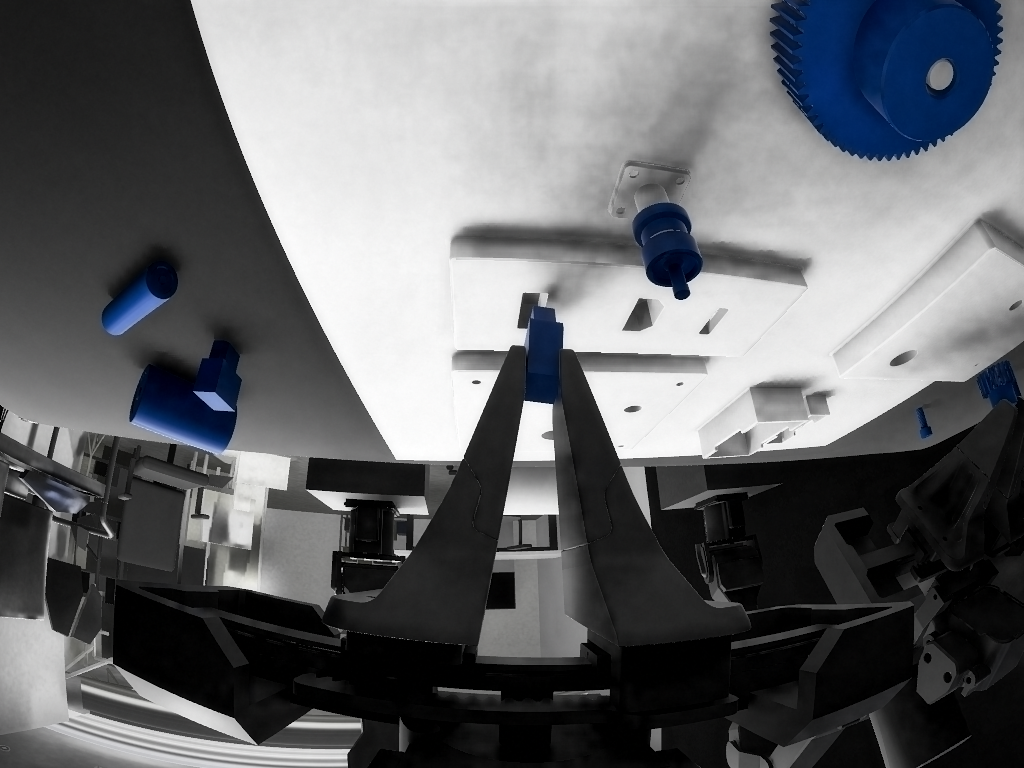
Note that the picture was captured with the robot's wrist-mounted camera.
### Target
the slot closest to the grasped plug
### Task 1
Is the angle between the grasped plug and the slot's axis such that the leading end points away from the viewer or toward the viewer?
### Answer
Away
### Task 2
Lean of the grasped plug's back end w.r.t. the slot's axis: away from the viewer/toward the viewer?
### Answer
Toward
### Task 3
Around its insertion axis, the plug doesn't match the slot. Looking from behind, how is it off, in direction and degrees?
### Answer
Clockwise by 4°
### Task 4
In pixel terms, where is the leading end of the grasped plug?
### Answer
(538, 332)
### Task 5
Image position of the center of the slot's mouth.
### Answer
(531, 312)
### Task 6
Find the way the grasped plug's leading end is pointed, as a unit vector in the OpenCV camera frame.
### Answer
[0.02, -0.64, 0.77]
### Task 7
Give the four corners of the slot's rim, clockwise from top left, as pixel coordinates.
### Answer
(523, 292), (548, 293), (539, 329), (516, 328)
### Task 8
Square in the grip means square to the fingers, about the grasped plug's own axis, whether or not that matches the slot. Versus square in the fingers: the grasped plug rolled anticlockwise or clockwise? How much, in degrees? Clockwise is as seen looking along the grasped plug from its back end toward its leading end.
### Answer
Clockwise, 6°
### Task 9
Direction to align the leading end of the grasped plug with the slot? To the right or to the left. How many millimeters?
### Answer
Left, 2 mm
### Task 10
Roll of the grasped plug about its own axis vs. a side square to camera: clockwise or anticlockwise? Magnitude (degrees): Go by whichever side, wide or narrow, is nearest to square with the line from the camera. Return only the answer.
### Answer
Clockwise, 13°
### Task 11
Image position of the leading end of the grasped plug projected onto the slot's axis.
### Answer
(533, 332)
